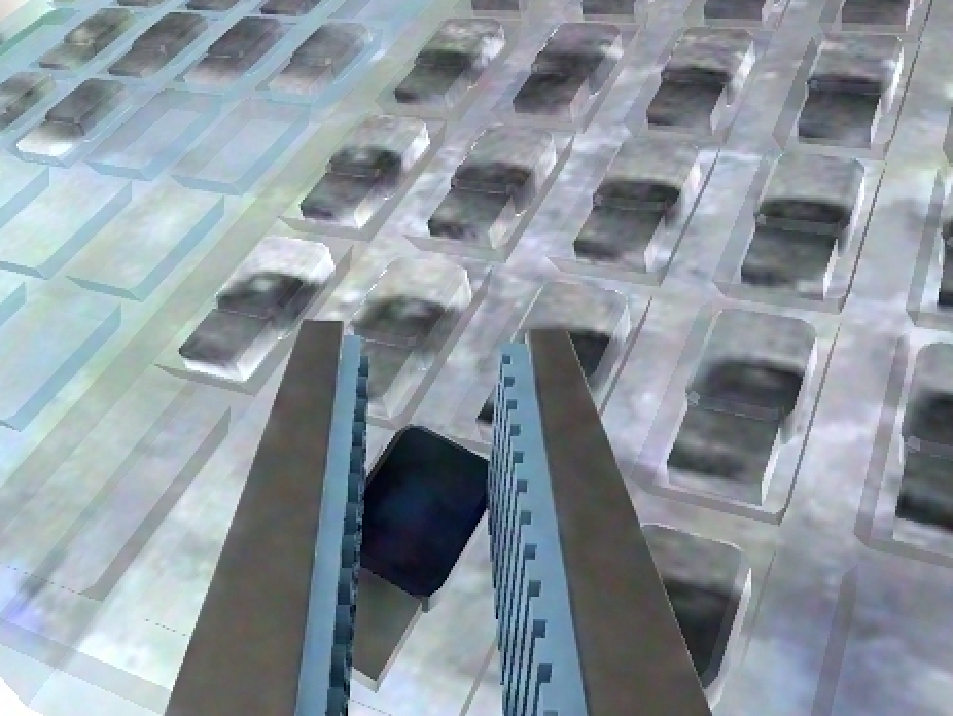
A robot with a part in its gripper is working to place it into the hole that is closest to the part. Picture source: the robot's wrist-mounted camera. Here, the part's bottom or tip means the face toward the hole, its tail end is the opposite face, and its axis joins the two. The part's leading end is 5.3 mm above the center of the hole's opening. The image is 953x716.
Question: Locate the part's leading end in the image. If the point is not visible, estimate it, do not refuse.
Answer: (396, 561)

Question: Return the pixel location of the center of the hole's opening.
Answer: (438, 579)

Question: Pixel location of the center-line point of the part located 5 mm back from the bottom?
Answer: (396, 545)

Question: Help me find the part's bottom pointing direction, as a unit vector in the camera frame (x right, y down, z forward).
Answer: [-0.05, 0.63, 0.78]

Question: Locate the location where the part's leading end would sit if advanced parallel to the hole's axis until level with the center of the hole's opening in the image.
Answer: (406, 586)

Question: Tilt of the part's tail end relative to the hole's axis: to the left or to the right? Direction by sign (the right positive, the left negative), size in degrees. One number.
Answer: +9

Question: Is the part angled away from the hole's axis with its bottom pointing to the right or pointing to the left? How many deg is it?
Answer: 9° left

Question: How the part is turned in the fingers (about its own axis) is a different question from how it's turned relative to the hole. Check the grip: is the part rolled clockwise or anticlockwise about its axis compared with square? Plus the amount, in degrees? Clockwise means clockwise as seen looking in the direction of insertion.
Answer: 29° clockwise

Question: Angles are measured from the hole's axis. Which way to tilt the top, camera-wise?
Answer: Away from the camera.

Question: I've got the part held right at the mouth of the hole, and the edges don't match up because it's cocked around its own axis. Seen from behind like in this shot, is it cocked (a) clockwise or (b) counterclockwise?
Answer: a

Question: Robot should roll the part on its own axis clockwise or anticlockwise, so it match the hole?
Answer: anticlockwise

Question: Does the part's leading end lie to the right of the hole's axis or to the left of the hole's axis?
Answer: left

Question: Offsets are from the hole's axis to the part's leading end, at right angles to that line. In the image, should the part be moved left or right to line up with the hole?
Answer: Right

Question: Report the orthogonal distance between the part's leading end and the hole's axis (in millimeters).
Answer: 4.1
